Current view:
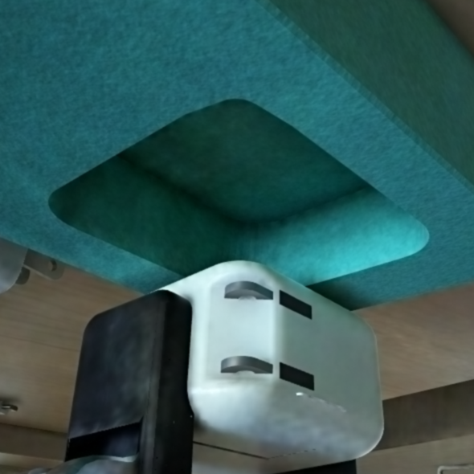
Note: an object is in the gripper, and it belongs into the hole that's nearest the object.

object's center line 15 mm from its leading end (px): (236, 384)
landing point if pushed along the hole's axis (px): (240, 301)
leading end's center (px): (238, 312)
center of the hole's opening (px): (241, 226)
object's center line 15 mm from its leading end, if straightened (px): (230, 385)
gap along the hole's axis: 3 mm
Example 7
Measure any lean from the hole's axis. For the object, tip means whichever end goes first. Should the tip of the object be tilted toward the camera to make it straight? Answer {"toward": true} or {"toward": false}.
{"toward": true}
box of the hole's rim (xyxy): [26, 84, 451, 303]
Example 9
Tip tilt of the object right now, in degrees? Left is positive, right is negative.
+4°
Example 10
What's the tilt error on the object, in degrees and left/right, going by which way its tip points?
4° left
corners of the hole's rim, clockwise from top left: (26, 207), (235, 84), (451, 244), (245, 303)
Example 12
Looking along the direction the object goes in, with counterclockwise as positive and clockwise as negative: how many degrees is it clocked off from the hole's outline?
-3°
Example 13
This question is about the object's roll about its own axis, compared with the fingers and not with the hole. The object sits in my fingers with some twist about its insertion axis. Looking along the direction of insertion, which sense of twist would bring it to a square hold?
Clockwise
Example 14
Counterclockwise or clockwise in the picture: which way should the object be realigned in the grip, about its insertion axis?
clockwise
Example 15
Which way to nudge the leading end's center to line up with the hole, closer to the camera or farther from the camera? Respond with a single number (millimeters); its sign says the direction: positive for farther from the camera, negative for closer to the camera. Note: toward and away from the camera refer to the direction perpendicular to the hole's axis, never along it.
-34
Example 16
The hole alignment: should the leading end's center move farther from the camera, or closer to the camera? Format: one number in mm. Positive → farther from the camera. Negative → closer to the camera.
-34
